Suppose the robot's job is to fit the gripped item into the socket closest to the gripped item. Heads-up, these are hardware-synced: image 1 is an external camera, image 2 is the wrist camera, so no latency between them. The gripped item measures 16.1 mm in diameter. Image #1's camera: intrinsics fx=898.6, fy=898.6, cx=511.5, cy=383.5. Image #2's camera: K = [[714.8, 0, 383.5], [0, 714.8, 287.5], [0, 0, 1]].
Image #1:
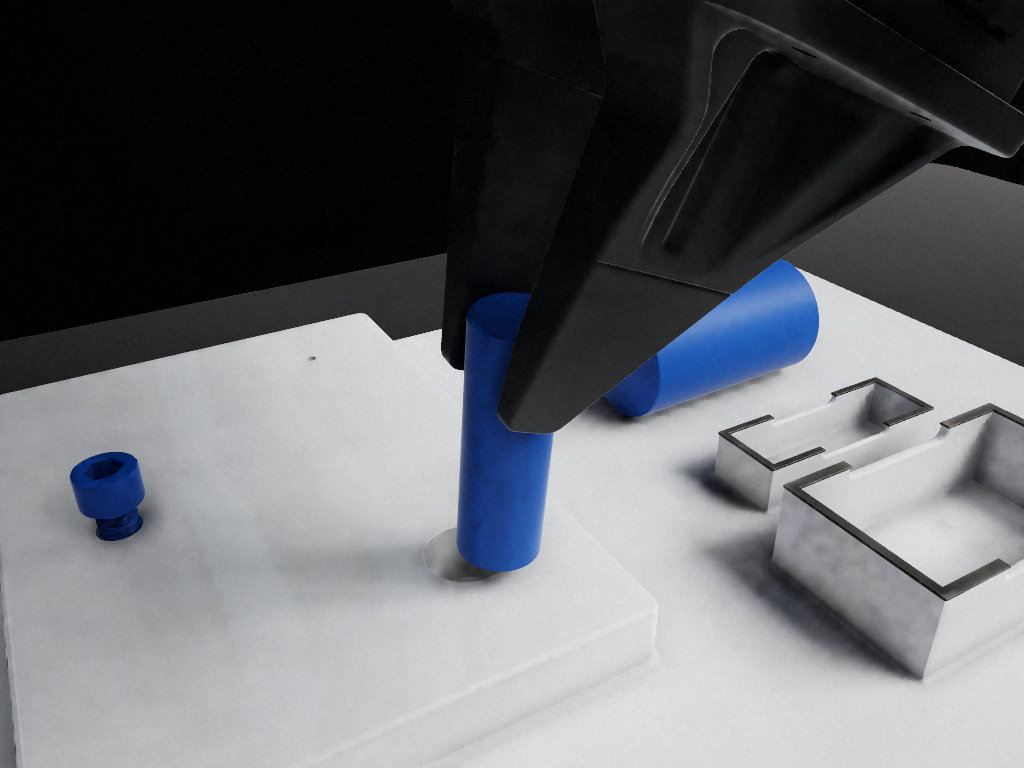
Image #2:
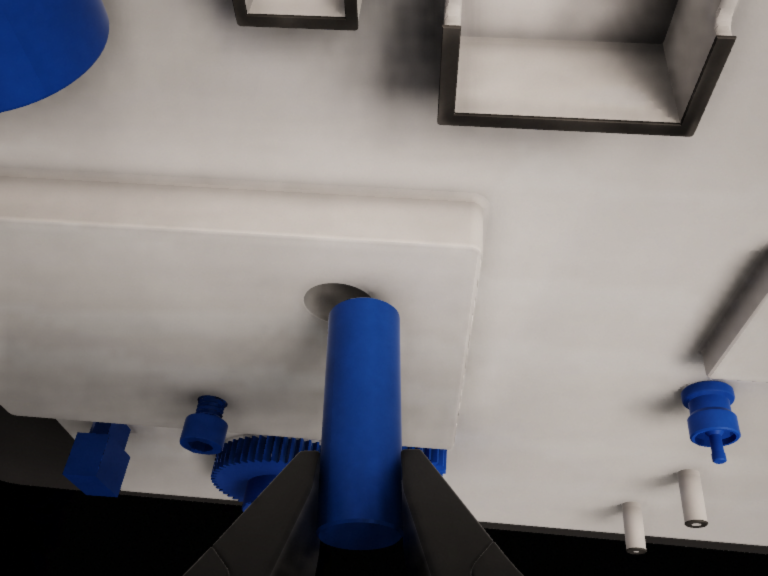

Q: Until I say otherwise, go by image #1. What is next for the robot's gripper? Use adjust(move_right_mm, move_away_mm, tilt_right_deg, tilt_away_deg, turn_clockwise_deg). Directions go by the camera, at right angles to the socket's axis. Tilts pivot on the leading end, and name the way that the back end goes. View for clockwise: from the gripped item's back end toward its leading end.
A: adjust(-6.3, 4.4, -4, 4, 0)
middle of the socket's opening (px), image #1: (466,552)
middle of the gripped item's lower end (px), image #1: (498,543)
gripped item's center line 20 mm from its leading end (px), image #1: (505,460)
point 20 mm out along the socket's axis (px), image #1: (462,468)
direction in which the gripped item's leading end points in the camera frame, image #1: [-0.07, 0.84, 0.54]
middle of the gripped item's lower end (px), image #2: (364,317)
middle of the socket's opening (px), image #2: (339,304)
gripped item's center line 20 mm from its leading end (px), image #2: (362,395)
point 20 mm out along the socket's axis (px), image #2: (327,379)
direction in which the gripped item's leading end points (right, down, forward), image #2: [0.00, -0.79, 0.61]
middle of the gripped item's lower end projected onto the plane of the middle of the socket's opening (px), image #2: (366,297)
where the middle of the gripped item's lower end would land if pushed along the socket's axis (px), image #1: (499,565)
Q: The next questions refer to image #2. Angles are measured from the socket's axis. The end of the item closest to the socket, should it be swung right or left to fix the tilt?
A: It should be swung right.
